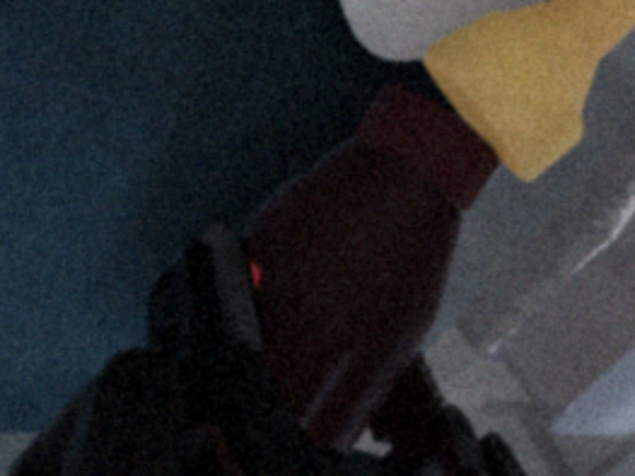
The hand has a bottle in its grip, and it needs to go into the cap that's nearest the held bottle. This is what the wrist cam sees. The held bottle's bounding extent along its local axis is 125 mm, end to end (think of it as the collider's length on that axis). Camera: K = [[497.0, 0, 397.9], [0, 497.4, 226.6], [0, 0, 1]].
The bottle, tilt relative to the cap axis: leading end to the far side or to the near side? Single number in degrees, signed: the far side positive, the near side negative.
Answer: +9
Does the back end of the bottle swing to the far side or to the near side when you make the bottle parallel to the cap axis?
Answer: far side
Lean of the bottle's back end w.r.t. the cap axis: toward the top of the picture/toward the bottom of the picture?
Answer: down
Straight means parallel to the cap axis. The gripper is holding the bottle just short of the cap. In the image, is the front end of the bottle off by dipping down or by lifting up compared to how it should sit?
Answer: up
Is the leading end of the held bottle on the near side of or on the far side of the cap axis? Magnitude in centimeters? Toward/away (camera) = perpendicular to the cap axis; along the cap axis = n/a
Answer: Unclear from this view: probably between 0.20 cm to the far side and 2.40 cm to the far side. A closer look or another angle would help.
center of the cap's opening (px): [473, 118]
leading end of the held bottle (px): [441, 125]
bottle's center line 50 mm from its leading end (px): [338, 279]
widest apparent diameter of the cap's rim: 154 px
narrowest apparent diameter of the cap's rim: 18 px
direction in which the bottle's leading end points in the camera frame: [0.56, -0.83, -0.01]
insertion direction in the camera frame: [0.76, -0.64, -0.14]
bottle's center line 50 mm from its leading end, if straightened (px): [306, 243]
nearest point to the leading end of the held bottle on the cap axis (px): [452, 136]
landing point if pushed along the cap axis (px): [461, 108]
